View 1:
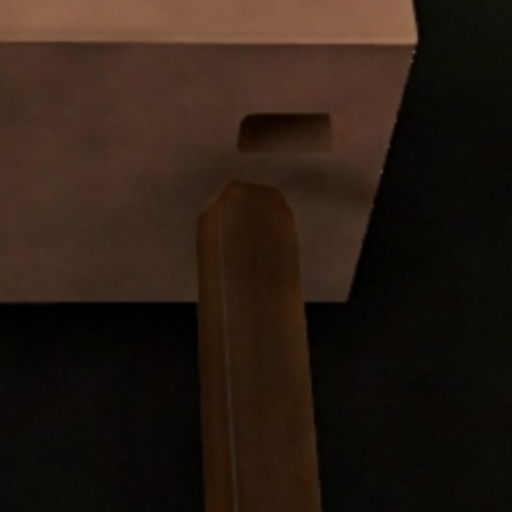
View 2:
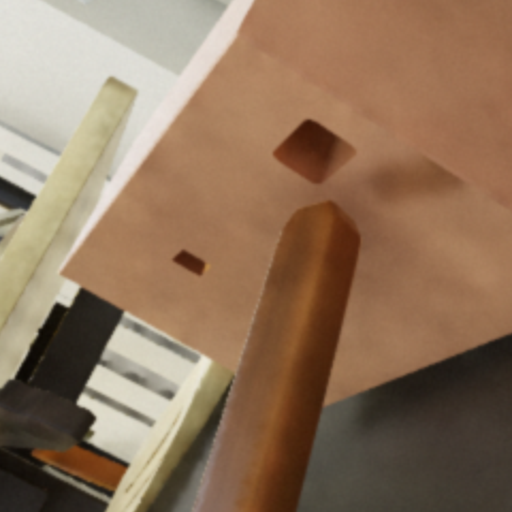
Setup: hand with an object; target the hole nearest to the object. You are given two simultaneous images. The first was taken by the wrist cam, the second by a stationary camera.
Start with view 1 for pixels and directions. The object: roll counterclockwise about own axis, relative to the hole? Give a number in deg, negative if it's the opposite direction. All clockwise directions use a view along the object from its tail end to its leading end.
-22
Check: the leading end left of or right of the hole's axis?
Left
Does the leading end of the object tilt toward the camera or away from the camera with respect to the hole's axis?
Toward
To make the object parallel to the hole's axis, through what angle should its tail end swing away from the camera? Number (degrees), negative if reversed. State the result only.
-5
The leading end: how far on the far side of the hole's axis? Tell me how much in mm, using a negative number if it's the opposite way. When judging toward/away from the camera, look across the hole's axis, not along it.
+6
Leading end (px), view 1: [244, 191]
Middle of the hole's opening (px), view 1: [290, 133]
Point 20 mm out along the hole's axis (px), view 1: [301, 297]
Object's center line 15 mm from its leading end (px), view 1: [250, 318]
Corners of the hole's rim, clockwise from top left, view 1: [240, 113], [346, 113], [337, 152], [236, 152]
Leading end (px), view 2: [326, 213]
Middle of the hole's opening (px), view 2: [313, 153]
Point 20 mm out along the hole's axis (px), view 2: [259, 279]
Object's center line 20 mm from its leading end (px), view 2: [290, 350]
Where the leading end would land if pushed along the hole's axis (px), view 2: [335, 192]
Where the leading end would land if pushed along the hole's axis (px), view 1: [243, 163]
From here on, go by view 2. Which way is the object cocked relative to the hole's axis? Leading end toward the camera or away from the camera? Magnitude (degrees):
1° toward
